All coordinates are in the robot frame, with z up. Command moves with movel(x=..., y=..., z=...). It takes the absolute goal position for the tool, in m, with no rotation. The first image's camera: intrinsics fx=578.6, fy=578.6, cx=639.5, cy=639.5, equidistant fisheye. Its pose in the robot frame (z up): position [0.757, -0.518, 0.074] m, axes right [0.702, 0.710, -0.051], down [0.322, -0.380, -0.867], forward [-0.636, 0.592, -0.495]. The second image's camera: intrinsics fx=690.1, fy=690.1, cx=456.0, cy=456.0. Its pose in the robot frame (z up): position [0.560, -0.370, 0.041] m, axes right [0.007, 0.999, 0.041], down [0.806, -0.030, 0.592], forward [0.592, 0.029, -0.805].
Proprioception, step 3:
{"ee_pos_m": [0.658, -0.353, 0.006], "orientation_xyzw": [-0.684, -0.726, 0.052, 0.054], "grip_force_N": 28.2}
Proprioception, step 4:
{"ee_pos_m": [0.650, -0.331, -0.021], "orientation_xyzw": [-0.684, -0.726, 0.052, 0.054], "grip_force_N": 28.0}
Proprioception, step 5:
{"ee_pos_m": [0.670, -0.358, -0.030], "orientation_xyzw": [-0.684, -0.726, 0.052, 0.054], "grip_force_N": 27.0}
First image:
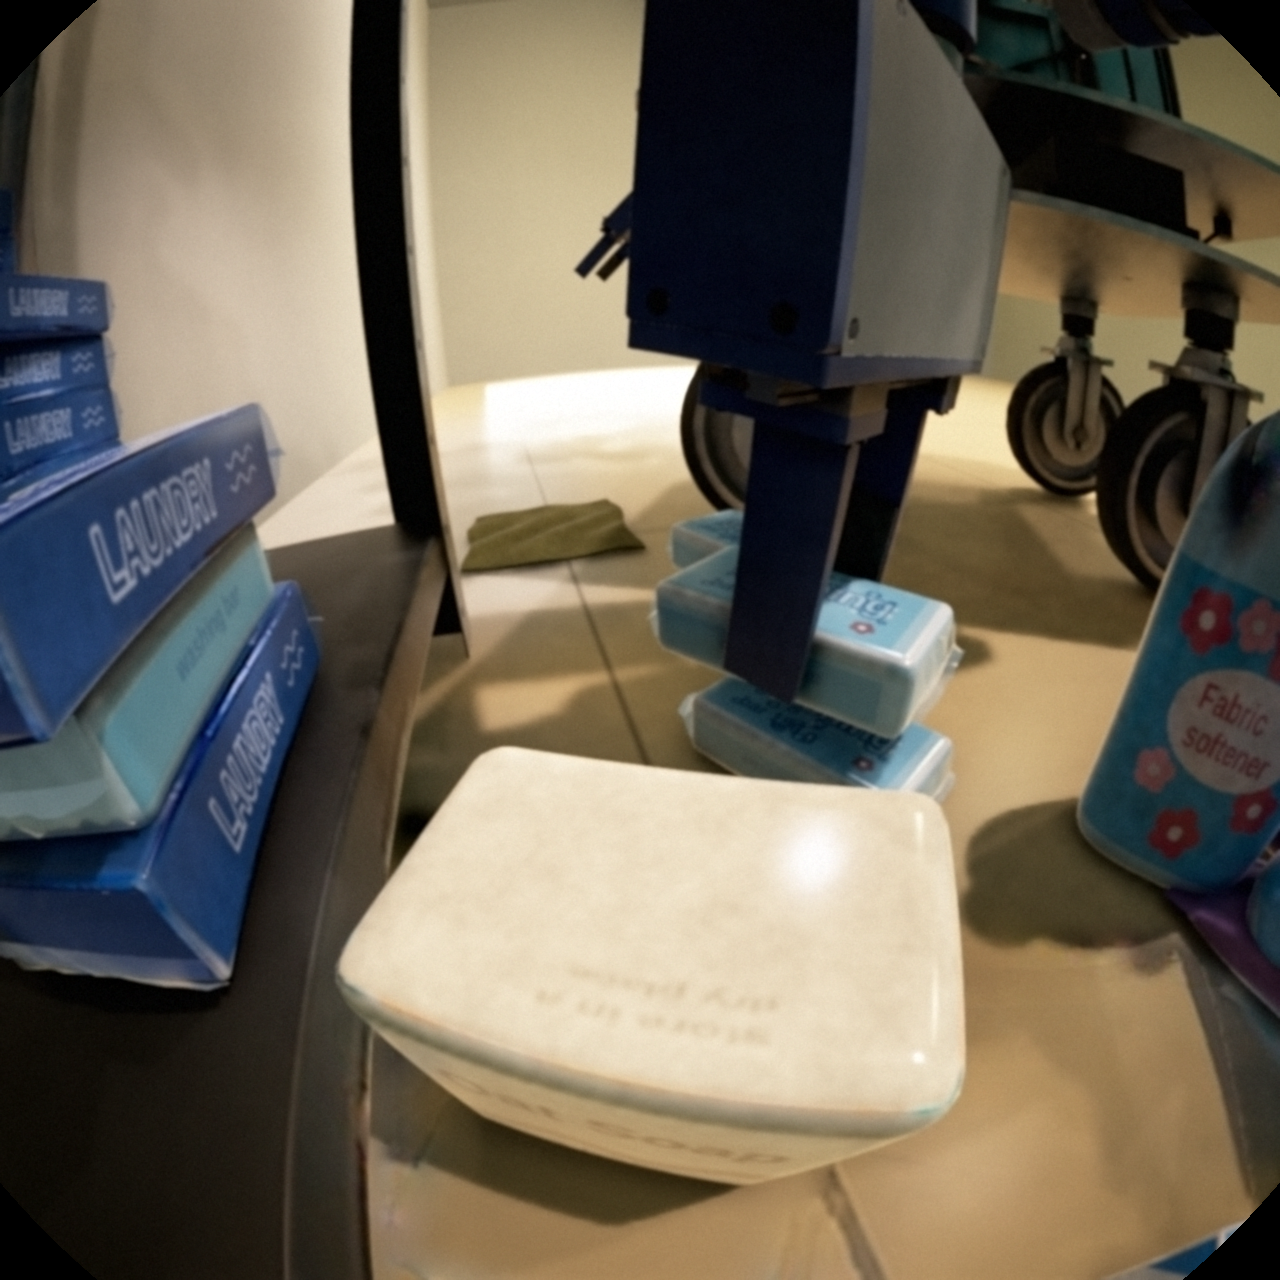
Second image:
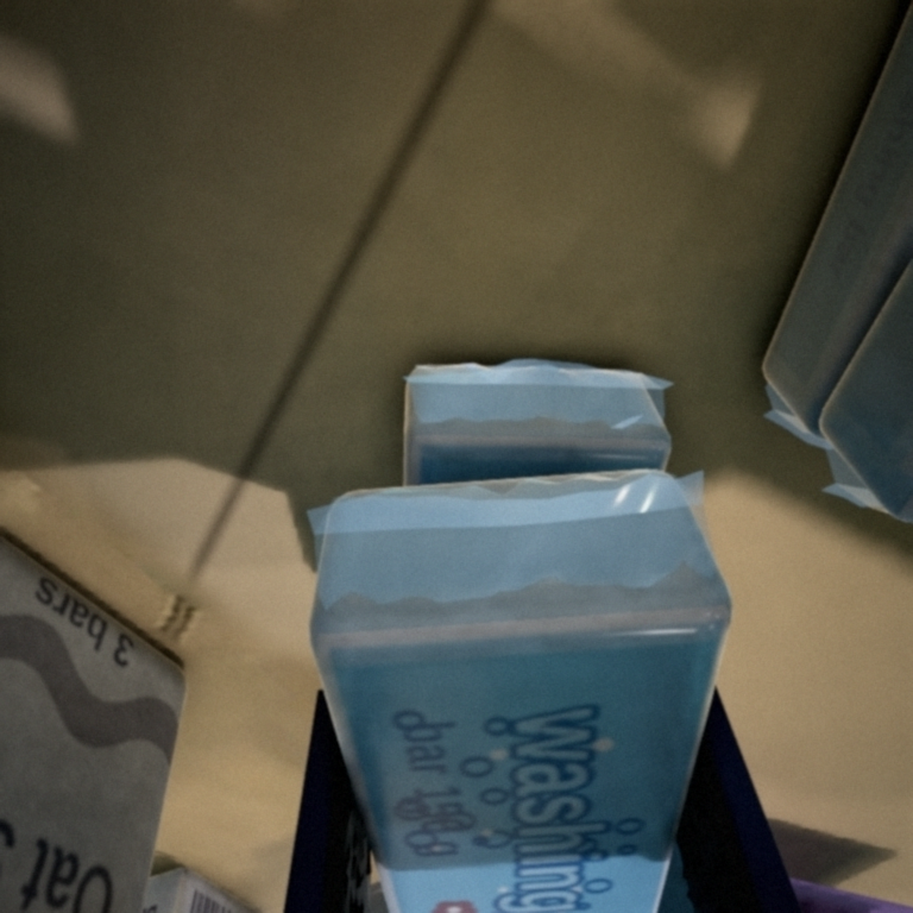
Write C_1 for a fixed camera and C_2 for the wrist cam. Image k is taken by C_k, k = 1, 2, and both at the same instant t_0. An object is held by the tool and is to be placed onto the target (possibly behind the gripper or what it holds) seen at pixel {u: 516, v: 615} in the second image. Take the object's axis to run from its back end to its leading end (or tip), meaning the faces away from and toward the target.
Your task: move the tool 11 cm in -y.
movel(x=0.670, y=-0.468, z=-0.030)
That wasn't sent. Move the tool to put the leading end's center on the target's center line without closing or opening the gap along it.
movel(x=0.681, y=-0.353, z=-0.030)
